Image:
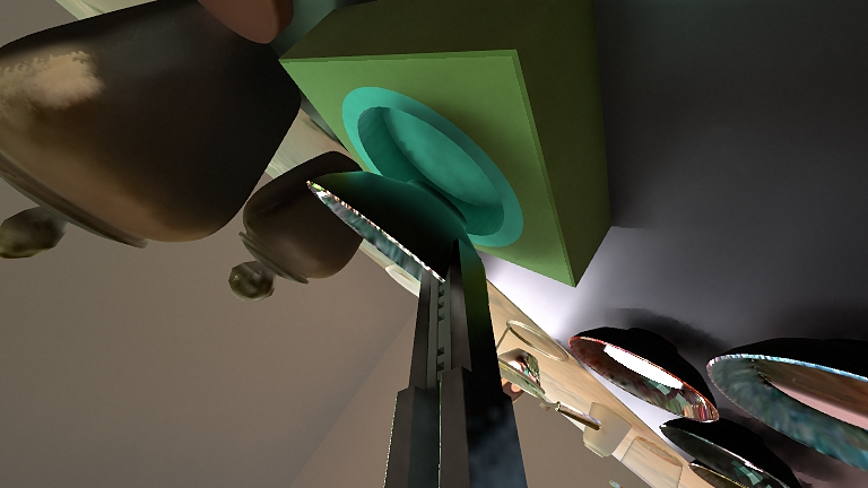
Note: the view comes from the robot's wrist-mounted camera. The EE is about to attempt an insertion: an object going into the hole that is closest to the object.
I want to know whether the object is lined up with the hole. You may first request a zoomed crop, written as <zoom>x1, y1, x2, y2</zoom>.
<zoom>310, 10, 660, 360</zoom>
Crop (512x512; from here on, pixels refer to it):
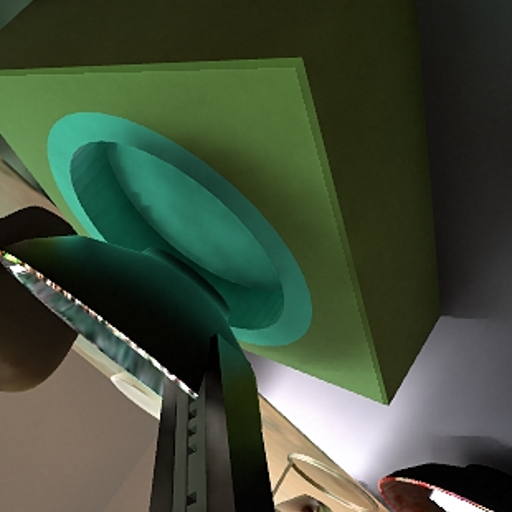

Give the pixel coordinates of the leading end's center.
x=187, y=283

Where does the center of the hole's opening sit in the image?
x=172, y=247

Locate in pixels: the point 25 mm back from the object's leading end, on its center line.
x=131, y=354

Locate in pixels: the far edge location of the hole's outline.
x=149, y=282

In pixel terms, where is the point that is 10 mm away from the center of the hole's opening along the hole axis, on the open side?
x=151, y=273

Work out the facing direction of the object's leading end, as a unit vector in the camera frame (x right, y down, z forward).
[0.61, -0.78, 0.16]

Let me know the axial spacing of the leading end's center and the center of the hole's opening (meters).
0.0071 m

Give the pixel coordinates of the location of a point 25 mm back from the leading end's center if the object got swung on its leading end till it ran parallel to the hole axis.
x=133, y=353

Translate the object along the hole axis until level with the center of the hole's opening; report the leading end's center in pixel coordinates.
x=202, y=264

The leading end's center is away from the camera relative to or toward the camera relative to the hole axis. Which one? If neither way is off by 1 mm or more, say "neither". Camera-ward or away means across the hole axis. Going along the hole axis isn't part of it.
Toward

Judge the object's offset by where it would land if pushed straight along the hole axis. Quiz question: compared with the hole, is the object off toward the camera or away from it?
Toward it

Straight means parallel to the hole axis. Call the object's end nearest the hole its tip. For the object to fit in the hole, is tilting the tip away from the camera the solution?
Yes
